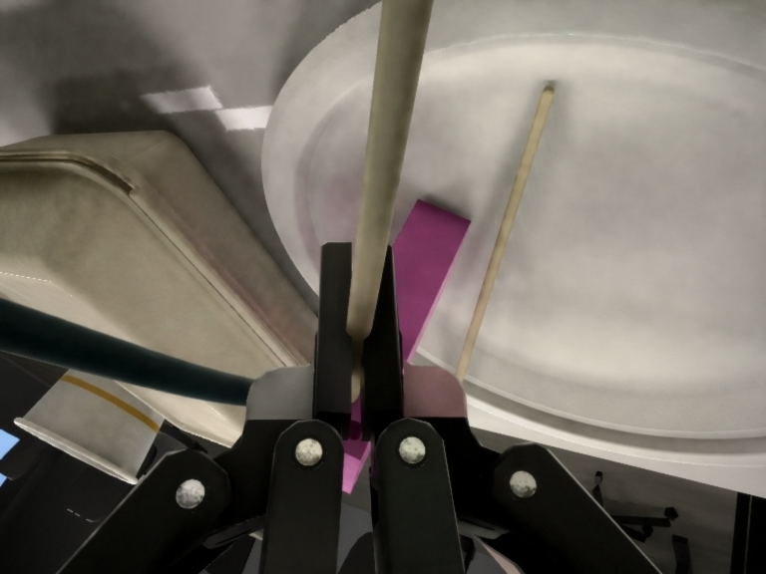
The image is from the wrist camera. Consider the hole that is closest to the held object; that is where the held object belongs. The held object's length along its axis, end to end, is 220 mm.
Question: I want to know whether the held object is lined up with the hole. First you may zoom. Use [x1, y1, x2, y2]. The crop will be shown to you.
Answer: [280, 330, 410, 460]
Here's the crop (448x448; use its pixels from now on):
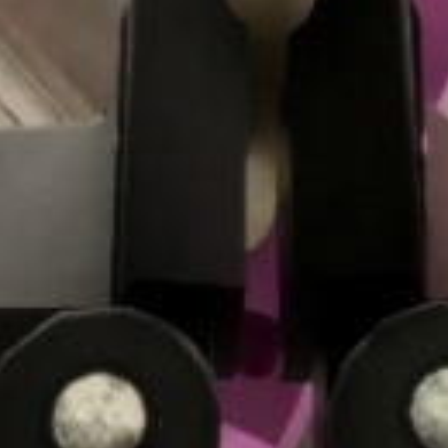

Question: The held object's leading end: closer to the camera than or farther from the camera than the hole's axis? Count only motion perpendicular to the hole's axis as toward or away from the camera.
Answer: farther

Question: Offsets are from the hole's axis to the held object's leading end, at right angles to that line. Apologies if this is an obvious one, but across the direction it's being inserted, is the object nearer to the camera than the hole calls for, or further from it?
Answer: further

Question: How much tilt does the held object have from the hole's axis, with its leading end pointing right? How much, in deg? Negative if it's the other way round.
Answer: 0.2

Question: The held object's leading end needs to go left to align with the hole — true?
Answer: no

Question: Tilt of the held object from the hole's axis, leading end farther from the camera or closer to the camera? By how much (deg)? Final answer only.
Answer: farther, 1.2 degrees

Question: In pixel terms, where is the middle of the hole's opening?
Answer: (251, 343)

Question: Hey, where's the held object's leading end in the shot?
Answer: (238, 218)

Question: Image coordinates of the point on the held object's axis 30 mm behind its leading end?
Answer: (261, 66)

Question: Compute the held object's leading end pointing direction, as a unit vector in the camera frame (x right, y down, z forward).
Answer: [-0.10, 0.47, 0.88]

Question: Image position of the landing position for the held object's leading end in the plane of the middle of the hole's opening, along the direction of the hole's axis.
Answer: (223, 307)
